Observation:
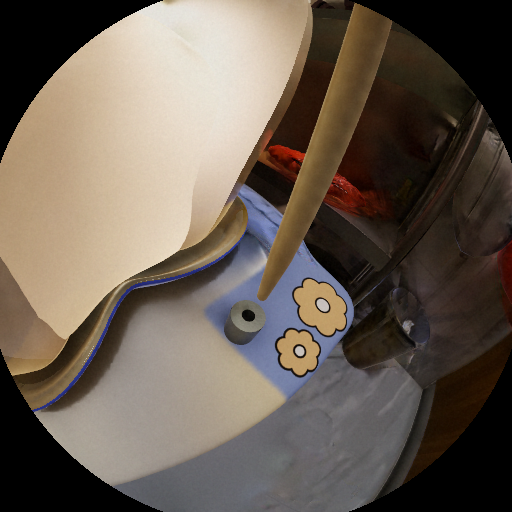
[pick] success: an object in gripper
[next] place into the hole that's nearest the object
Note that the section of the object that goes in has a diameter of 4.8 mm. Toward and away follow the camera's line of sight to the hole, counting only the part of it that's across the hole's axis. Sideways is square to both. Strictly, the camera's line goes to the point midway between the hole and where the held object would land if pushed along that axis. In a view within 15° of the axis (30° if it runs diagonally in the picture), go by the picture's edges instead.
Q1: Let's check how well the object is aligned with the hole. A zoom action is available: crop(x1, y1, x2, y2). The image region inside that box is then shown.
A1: crop(210, 240, 320, 350)
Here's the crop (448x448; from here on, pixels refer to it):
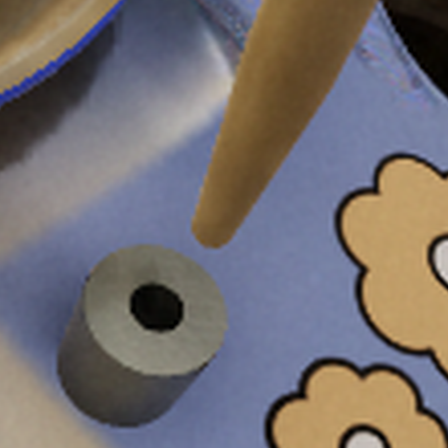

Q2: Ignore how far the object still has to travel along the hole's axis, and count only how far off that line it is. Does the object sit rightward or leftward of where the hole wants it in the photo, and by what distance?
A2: Rightward, 0.7 mm

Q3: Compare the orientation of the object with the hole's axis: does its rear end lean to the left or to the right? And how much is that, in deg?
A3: left, 3°

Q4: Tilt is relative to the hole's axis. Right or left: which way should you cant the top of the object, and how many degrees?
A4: Right, 3 degrees

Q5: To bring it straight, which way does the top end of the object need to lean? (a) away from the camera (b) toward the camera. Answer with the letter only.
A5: a

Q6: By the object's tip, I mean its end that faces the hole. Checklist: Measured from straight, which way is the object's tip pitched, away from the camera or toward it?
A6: The tip is pitched 7° away from the camera.

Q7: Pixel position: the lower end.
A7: [210, 233]

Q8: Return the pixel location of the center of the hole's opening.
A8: [156, 307]

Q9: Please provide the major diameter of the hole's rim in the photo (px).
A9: 56 px

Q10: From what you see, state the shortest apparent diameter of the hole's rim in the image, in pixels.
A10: 47 px

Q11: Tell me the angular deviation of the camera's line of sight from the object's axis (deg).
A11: 31°

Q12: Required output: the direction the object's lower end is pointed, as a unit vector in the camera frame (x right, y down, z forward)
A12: [-0.20, 0.64, 0.74]

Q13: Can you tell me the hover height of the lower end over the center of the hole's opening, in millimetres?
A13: 14.7 mm

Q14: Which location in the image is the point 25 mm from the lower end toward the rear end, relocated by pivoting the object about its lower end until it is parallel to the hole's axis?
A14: [338, 11]

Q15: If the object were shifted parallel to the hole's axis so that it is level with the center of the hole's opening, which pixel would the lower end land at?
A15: [162, 311]
